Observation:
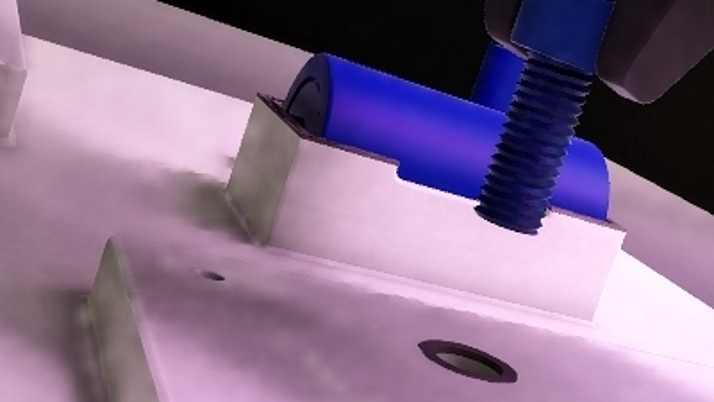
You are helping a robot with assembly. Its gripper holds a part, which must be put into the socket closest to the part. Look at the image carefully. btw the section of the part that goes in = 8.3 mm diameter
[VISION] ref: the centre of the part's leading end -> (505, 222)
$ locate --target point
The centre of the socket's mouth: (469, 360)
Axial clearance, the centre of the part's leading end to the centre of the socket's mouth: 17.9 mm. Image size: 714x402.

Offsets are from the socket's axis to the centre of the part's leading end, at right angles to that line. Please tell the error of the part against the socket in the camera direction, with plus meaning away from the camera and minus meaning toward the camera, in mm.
-2 mm
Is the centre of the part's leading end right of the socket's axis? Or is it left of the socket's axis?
Left
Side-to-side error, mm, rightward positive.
-1 mm
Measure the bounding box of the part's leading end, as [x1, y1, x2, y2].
[471, 210, 539, 235]
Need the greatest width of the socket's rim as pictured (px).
73
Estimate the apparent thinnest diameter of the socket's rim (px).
20
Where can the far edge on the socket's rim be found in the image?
(472, 351)
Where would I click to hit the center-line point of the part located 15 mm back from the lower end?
(547, 102)
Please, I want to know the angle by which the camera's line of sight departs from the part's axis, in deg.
80
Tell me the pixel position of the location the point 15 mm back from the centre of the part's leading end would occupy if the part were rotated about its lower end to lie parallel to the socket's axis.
(549, 102)
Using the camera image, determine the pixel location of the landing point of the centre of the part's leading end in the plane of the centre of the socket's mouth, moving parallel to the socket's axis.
(456, 361)
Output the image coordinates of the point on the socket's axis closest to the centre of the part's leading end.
(518, 224)
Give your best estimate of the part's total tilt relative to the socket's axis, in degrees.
2
